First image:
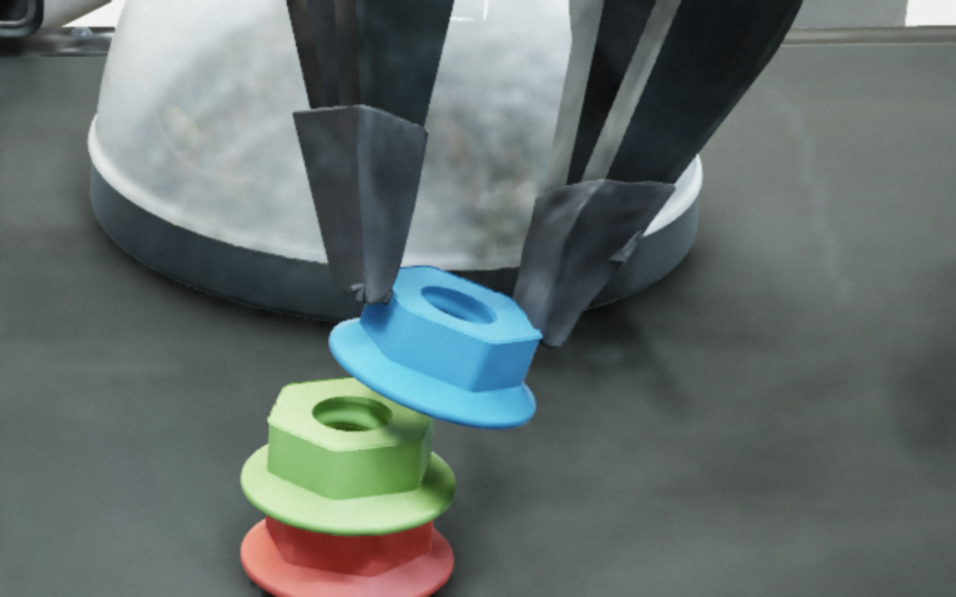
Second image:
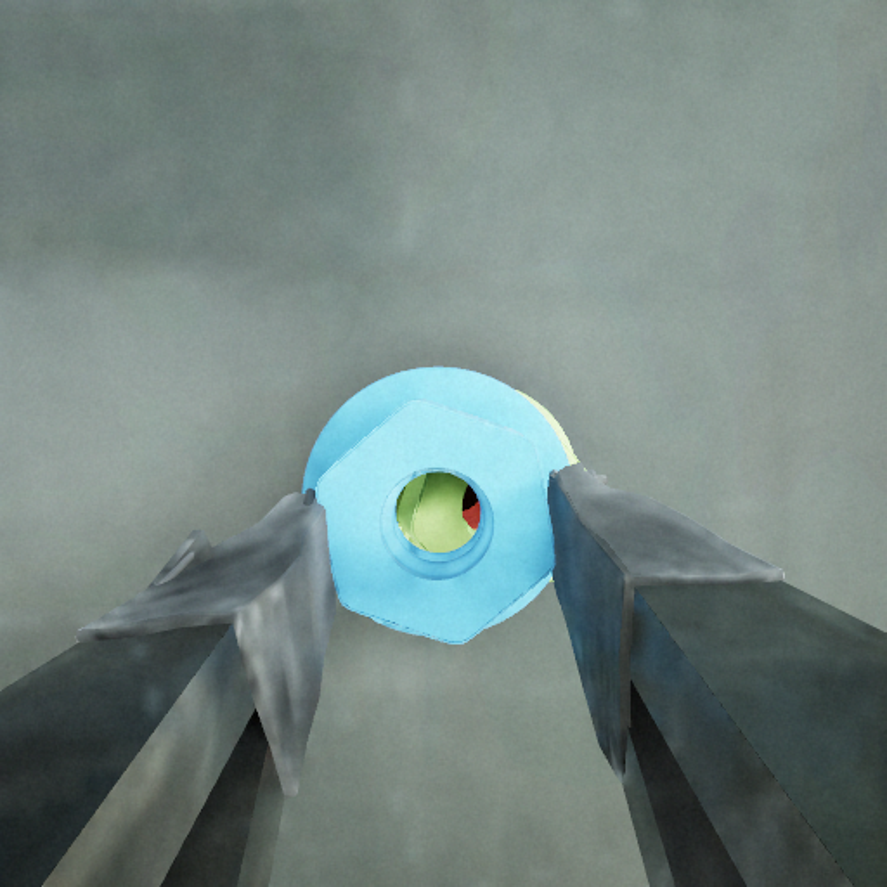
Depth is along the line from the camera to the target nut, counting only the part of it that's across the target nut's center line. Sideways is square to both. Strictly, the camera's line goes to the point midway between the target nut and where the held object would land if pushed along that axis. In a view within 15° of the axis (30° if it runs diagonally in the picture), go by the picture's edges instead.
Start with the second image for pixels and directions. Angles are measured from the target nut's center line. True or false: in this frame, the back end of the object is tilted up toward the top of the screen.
False
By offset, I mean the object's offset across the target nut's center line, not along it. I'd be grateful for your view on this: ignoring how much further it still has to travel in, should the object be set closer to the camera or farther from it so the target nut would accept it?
farther
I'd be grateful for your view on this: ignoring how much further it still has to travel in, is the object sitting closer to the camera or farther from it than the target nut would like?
closer
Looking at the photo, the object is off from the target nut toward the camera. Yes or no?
Yes
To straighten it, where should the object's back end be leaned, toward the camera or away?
It should be leaned away from the camera.
